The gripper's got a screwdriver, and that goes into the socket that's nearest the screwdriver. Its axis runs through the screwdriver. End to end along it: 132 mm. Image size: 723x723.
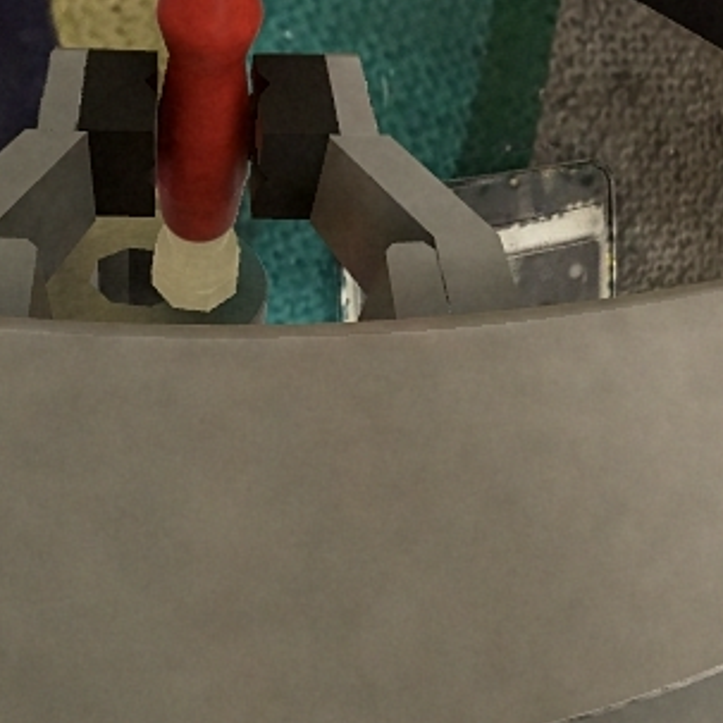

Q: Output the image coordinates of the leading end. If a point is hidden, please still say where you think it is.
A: [195, 276]

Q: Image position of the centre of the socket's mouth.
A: [139, 275]

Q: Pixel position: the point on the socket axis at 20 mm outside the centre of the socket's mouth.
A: [139, 187]

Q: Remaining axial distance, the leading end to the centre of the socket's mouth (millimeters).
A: 5 mm

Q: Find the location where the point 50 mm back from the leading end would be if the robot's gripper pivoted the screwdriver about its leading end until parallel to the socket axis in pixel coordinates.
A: [205, 12]

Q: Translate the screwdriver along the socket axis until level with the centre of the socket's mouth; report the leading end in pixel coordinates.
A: [194, 297]

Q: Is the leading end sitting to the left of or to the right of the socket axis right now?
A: Right

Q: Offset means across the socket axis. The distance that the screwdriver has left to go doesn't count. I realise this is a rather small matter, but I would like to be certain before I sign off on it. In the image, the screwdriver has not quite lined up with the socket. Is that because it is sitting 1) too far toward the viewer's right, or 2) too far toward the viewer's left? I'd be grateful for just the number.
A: 1

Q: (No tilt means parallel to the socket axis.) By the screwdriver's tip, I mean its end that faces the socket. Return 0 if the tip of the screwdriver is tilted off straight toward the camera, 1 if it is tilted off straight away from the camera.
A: 1

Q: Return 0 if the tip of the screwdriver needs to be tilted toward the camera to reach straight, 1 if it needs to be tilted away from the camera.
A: 0

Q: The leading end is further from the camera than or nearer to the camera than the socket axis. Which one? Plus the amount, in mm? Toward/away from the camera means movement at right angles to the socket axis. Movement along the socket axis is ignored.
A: Nearer, 6 mm
